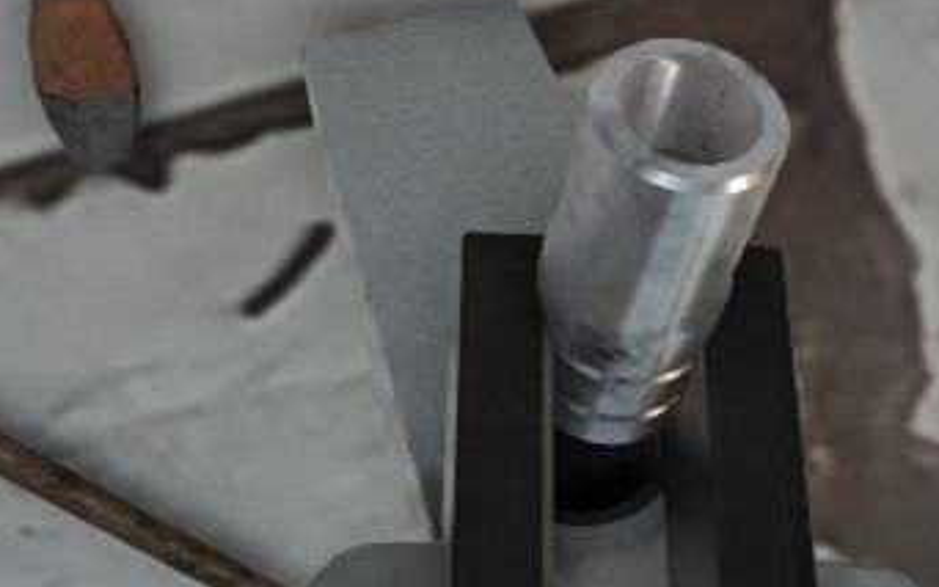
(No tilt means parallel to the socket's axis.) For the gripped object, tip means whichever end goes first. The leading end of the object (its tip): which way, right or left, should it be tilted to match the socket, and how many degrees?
Right, 11°

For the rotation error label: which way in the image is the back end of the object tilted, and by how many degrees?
Right, 11°

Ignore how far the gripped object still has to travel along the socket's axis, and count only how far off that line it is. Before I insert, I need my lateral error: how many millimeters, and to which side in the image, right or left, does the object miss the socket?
2 mm, right

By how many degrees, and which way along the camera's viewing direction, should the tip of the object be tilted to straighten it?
7° toward the camera

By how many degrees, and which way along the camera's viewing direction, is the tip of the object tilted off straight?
7° away from the camera

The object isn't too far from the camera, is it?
No, it isn't.

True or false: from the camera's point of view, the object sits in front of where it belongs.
True
